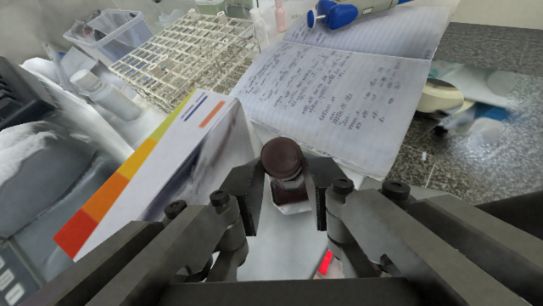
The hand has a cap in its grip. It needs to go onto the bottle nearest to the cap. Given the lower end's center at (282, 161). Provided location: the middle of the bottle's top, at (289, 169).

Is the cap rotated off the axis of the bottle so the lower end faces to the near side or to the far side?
far side
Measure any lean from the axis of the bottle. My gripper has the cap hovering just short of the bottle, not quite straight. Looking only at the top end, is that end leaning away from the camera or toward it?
Toward the camera.
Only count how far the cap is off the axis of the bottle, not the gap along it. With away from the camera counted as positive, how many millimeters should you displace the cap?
-5.3 mm
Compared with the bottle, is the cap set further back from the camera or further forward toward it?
Further back
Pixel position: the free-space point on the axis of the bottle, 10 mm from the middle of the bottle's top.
(287, 163)
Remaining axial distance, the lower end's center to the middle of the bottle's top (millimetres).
3.9 mm
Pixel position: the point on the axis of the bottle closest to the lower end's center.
(288, 166)
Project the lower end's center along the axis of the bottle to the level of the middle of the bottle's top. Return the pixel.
(283, 163)
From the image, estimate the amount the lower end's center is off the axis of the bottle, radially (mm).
6.0 mm
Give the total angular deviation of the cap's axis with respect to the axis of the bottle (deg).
14.6 degrees
